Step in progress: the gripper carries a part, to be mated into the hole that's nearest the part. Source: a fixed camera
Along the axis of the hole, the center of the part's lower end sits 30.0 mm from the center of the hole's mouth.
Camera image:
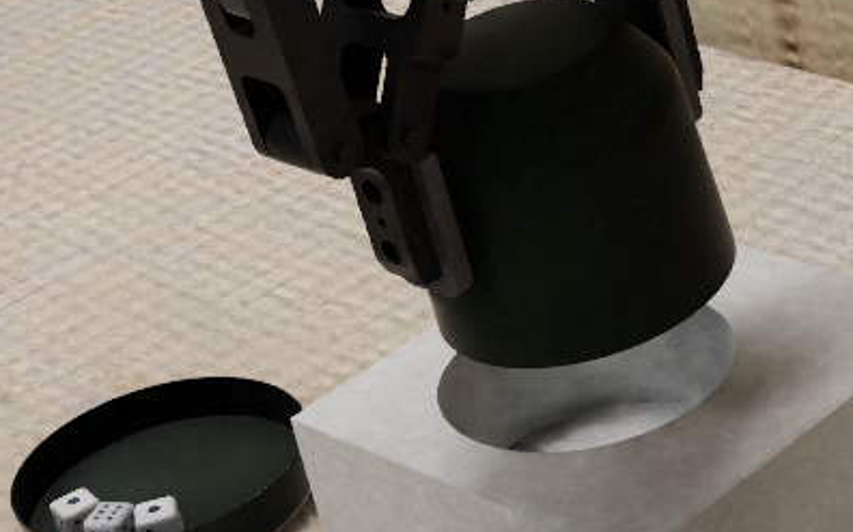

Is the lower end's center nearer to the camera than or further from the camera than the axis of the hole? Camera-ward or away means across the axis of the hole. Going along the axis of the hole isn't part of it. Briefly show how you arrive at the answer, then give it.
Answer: Lower end at [586, 280], hole at [586, 366]
Gap along the axis ≈ 30.0 mm
Pushed straight in, it lands at [608, 382]
Its miss has a component of 19.7 px nearer to the camera
Scale that way ≈ 2.0 px/mm
Offset = 19.7 / 2.0 = 9.8 mm
Final answer: nearer

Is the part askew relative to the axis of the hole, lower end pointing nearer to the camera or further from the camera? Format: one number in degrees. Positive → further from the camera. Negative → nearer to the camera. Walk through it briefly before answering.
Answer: If it were straight, the part would be seen about 62° from end-on
It's seen about 61° from end-on
Its top leans 62 - 61 = 1° nearer to the camera, so its lower end points further from the camera
Final answer: 1

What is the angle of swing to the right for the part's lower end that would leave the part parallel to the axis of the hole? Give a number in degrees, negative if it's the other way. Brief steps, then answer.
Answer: Lower end at [586, 280]
50 mm back along its center line: [531, 104]
If it were straight, that would be at [545, 99]
The difference has a component of 15.2 px to the left
At about 4.23 px/mm, that's 15.2 / 4.23 = 3.6 mm
Its top leans asin(3.6 / 50) = 4° that way, so its lower end points to the right
Final answer: -4

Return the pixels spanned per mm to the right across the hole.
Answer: 3.9

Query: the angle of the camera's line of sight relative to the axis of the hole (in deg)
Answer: 60

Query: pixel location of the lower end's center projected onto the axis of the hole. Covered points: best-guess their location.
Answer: [563, 265]
